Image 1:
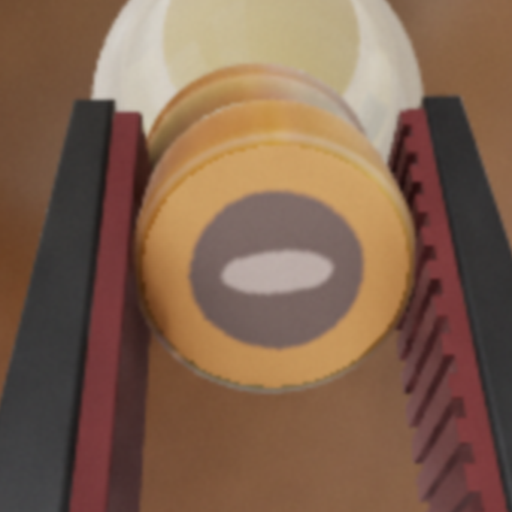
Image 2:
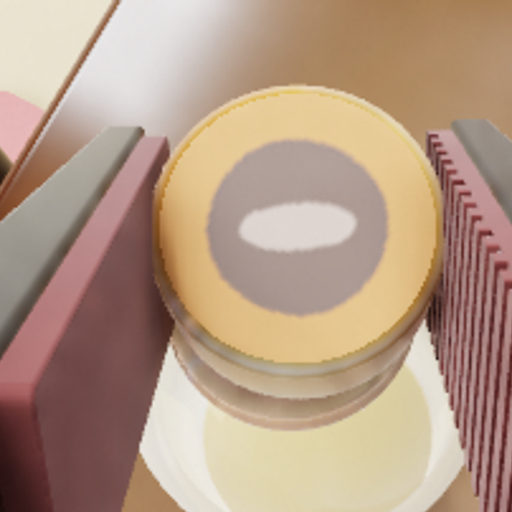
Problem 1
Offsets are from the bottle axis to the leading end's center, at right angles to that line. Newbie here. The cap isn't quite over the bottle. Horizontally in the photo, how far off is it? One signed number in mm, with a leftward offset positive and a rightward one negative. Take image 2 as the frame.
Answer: -1.9 mm
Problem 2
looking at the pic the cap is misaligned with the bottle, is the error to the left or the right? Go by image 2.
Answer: to the right
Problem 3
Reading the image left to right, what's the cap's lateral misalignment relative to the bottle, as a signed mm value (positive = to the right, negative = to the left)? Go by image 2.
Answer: +1.9 mm
